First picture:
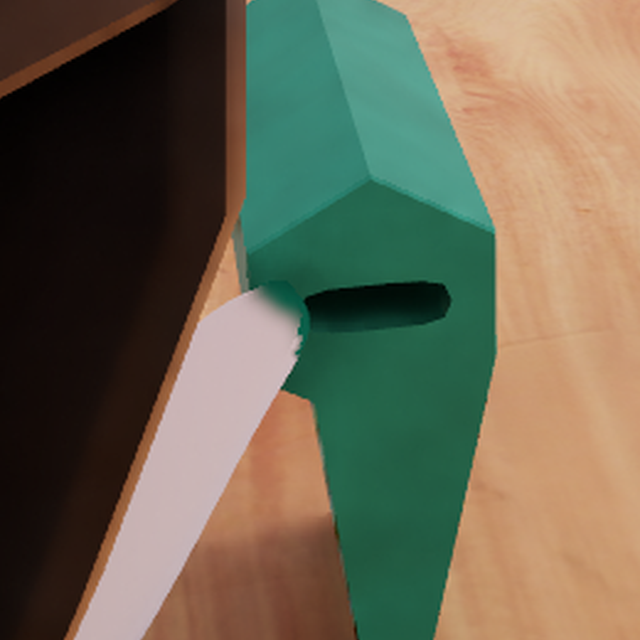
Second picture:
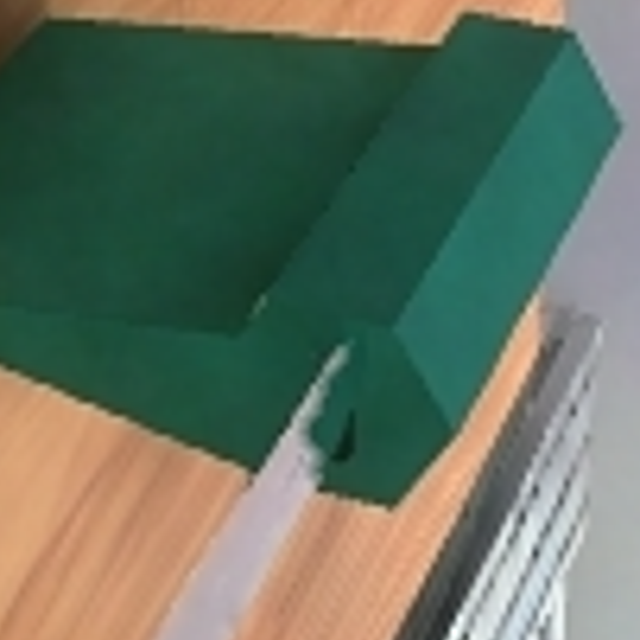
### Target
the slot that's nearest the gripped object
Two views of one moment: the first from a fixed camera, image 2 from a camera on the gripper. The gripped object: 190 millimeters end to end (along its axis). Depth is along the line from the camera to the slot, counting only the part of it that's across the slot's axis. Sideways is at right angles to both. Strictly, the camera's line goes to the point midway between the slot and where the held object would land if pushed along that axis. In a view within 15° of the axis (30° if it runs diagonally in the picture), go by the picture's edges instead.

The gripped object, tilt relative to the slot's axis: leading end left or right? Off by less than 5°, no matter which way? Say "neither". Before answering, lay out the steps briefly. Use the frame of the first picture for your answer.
Leading end at x=279, y=285
30 mm back along its center line: x=198, y=407
If it were straight, that would be at x=311, y=451
The difference has a component of 99.8 px left
At about 12.55 px/mm, that's 99.8 / 12.55 = 8.0 mm
Its rear end leans asin(8.0 / 30) = 15° that way, so its leading end points right
=> Right
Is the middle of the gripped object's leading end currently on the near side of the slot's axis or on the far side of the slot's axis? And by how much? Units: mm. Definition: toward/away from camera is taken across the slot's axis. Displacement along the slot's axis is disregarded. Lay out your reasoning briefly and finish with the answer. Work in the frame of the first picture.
The first picture: leading end at x=279, y=285, slot at x=375, y=307
The second picture: leading end at x=362, y=354, slot at x=330, y=407
Let g be the gap along the axis, d the offset away from the first picture's camera, and s the offset to the right in the first picture
s ≈ -8.3 mm
In the first picture it looks -4.4 mm out along the axis: 0.48 g + 0.88 d + 0.04 s = -4.4
In the second picture it looks -6.1 mm out along the axis: 0.69 g + 0.41 d + 0.6 s = -6.1
Solving: g = 1.7 mm, d = -5.5 mm
=> Near side, 5.5 mm
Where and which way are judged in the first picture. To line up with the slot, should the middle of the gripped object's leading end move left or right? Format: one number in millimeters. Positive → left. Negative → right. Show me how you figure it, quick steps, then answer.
Leading end at x=279, y=285, slot at x=375, y=307
Gap along the axis ≈ 1.8 mm
Pushed straight in, it lands at x=278, y=276
Its miss has a component of 87.7 px left
Scale that way ≈ 10.53 px/mm
Offset = 87.7 / 10.53 = 8.3 mm
=> -8.3
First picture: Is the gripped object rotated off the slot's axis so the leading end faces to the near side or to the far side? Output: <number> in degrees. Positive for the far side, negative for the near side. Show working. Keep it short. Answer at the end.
Leading end at x=279, y=285
30 mm back along its center line: x=198, y=407
If it were straight, that would be at x=311, y=451
The difference has a component of 59.0 px to the near side
At about 10.63 px/mm, that's 59.0 / 10.63 = 5.6 mm
Its rear end leans asin(5.6 / 30) = 11° that way, so its leading end points to the far side
=> 11
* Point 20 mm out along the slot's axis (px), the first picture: x=404, y=411
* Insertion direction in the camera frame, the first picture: [-0.22, -0.41, 0.88]
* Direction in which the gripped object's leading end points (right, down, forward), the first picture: [0.08, -0.29, 0.95]
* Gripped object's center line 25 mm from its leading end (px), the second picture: x=306, y=448
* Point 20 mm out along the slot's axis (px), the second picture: x=256, y=529
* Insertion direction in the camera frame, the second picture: [0.28, -0.53, 0.80]
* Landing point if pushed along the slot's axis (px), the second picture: x=369, y=344
